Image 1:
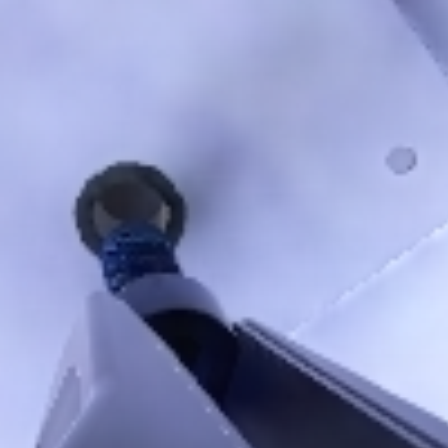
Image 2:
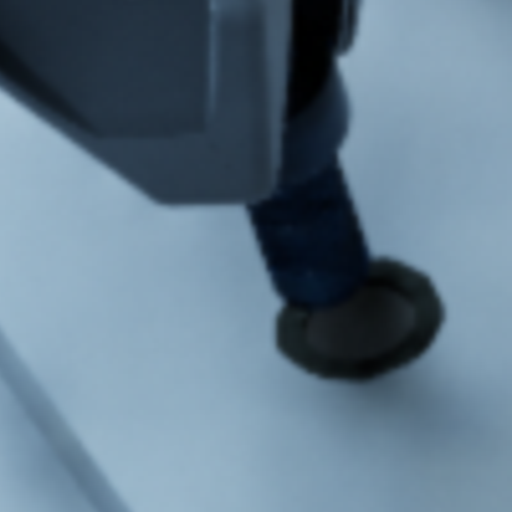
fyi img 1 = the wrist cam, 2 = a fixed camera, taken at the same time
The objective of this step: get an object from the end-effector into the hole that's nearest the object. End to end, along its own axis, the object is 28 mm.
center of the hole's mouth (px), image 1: (130, 217)
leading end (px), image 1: (134, 251)
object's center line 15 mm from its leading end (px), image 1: (153, 309)
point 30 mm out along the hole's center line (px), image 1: (121, 331)
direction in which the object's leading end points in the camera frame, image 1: [-0.16, -0.43, 0.89]
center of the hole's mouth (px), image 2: (359, 318)
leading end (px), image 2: (322, 271)
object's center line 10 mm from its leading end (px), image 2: (297, 199)
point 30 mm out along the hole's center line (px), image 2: (299, 56)
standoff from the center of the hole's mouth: 6.2 mm
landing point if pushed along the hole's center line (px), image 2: (334, 324)
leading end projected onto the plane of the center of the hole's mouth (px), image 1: (136, 232)

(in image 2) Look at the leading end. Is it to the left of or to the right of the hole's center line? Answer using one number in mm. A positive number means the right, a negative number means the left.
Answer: -2.0

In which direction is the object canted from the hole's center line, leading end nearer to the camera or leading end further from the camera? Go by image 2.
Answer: further

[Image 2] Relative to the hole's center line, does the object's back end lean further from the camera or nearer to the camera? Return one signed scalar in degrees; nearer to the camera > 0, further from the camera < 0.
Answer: 8

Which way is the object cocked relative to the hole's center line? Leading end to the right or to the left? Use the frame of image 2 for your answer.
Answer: right

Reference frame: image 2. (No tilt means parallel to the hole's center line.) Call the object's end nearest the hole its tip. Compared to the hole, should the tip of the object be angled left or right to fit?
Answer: Left.
